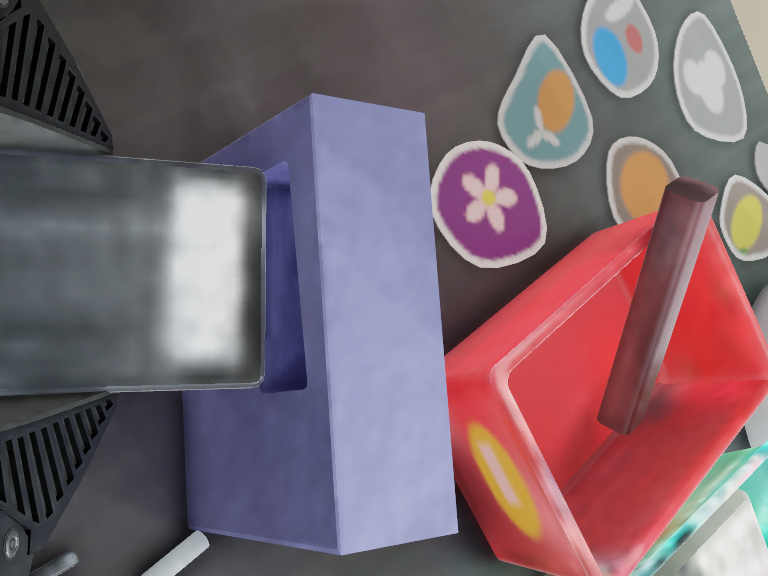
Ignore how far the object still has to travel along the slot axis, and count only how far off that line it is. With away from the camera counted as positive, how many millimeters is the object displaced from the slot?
-6.0 mm
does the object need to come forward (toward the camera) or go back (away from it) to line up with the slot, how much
back, 6.0 mm
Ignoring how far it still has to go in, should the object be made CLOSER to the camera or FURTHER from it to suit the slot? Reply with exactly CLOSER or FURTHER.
FURTHER
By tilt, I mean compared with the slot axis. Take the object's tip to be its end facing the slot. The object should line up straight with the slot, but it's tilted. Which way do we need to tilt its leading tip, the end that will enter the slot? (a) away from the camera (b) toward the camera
a
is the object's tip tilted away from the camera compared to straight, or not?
no
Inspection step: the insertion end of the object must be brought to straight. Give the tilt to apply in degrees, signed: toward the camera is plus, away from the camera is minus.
-12°
